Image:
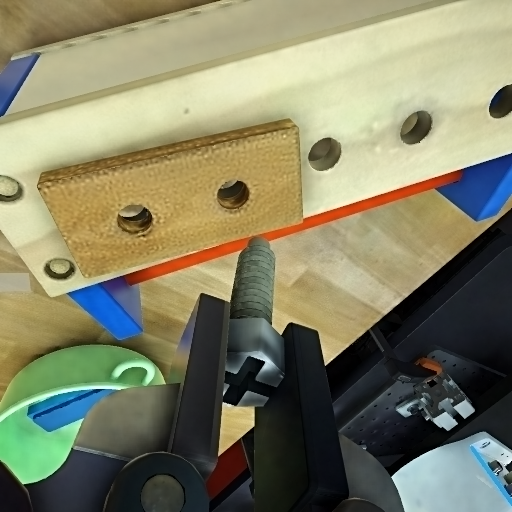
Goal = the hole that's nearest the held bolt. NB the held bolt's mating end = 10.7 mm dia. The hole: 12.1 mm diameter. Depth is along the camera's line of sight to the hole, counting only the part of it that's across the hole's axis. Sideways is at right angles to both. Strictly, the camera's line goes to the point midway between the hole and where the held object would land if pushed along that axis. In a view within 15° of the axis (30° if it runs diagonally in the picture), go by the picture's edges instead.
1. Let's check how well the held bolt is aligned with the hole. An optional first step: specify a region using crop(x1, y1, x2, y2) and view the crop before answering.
crop(200, 140, 410, 350)
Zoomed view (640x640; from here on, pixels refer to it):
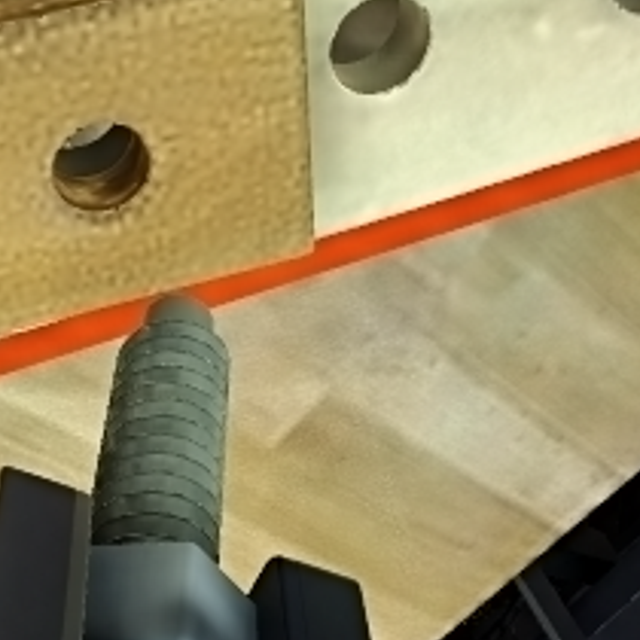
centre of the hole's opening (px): (101, 169)
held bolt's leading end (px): (178, 322)
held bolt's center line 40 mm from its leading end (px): (142, 615)
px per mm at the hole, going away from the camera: 7.1
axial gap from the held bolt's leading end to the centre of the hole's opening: 33 mm
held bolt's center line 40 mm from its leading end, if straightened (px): (320, 620)
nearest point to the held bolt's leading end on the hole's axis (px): (175, 325)
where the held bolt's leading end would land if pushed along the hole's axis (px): (104, 166)
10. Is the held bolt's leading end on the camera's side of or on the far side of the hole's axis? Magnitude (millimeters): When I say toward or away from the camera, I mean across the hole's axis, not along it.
0 mm
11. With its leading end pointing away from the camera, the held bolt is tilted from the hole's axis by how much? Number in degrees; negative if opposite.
10
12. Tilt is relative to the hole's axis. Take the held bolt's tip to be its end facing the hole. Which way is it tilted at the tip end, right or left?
right
